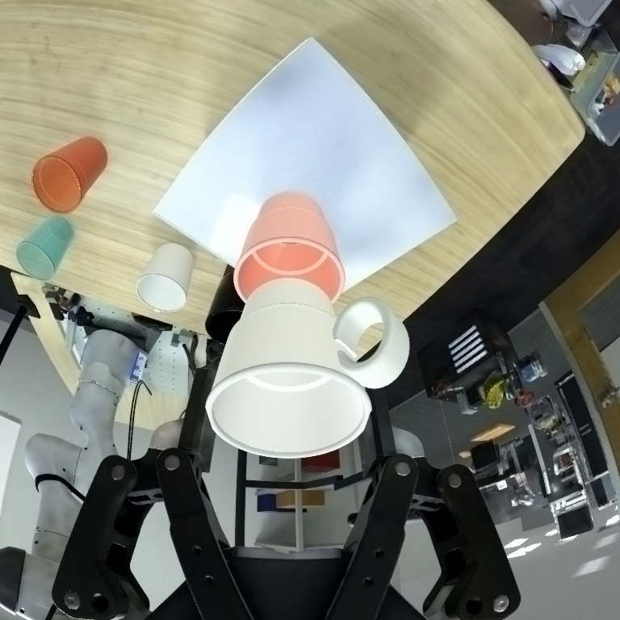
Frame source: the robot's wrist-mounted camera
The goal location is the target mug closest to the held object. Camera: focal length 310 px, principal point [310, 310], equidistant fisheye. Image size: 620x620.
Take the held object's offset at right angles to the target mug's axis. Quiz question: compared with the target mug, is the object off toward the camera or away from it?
Away from it

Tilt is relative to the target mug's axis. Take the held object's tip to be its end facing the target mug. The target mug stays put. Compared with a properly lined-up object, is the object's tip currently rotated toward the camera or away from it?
The tip is rotated 12° away from the camera.

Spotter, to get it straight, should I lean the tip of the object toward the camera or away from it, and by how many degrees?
Toward the camera, 12°
